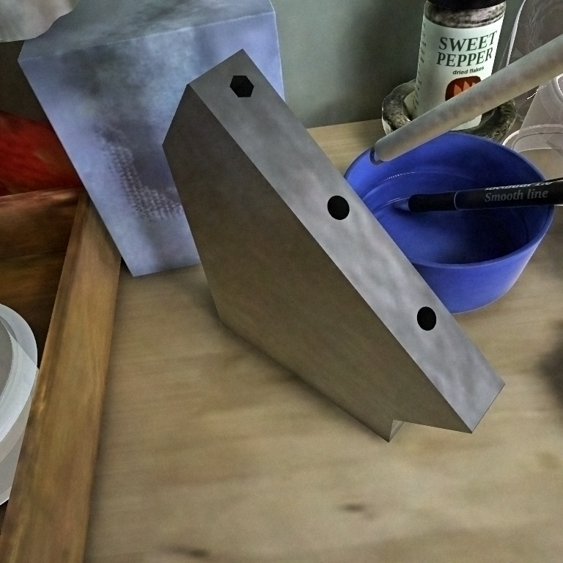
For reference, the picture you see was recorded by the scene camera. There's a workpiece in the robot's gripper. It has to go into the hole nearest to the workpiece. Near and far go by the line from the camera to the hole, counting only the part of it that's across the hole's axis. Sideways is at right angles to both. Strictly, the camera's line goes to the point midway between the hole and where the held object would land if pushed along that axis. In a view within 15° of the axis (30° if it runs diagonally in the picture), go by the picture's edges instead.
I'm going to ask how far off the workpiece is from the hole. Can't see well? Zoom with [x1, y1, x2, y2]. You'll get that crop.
[260, 100, 460, 300]
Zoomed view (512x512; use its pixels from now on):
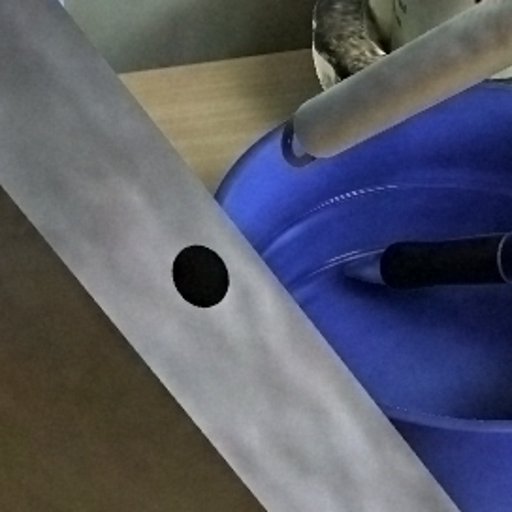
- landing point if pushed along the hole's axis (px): [152, 237]
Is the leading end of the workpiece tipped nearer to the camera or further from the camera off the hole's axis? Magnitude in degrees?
nearer, 5°
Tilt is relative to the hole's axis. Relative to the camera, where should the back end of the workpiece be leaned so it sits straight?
Toward the camera
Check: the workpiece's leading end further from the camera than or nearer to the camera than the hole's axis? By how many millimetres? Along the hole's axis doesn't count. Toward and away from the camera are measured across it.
nearer, 3.2 mm
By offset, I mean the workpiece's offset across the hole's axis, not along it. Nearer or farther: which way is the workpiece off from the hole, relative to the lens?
Nearer
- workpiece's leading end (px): [282, 148]
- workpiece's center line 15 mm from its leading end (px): [387, 92]
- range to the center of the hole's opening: 16.0 cm
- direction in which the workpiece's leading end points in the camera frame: [-0.48, 0.13, 0.87]
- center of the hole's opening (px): [200, 276]
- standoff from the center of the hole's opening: 29.3 mm
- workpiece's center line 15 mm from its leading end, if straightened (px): [373, 86]
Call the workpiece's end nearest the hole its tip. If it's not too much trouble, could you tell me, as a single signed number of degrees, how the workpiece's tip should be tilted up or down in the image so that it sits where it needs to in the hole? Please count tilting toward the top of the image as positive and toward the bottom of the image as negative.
-4°
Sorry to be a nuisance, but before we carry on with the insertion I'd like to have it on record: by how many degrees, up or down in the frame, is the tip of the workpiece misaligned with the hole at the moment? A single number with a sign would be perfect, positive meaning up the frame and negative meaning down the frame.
+4°
